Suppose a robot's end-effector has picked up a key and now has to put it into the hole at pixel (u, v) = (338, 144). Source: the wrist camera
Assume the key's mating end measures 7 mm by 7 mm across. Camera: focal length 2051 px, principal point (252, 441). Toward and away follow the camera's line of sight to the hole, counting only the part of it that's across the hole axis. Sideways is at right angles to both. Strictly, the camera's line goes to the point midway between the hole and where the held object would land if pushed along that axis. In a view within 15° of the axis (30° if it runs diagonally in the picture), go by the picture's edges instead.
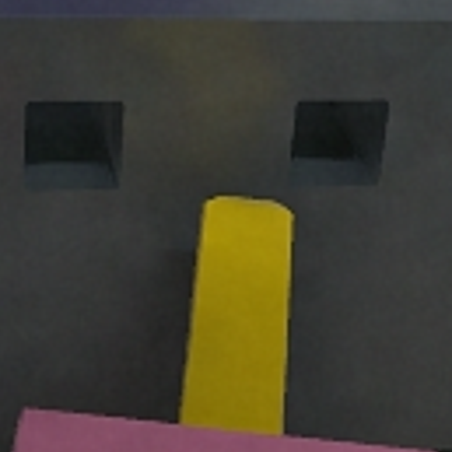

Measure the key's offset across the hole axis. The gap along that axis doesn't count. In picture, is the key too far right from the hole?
No

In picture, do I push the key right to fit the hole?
Yes

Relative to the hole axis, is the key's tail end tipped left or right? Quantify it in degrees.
Left, 14°

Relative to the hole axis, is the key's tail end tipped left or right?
Left

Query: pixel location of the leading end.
(245, 222)

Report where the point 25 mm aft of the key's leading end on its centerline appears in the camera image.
(229, 417)

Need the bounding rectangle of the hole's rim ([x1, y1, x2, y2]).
[287, 99, 390, 187]

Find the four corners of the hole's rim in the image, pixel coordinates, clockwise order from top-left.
(296, 100), (390, 99), (378, 186), (287, 187)

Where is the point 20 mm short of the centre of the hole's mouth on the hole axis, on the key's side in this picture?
(401, 262)

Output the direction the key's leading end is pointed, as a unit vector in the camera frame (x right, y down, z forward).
[0.04, -0.63, 0.78]

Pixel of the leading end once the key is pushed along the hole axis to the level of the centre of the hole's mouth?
(230, 188)
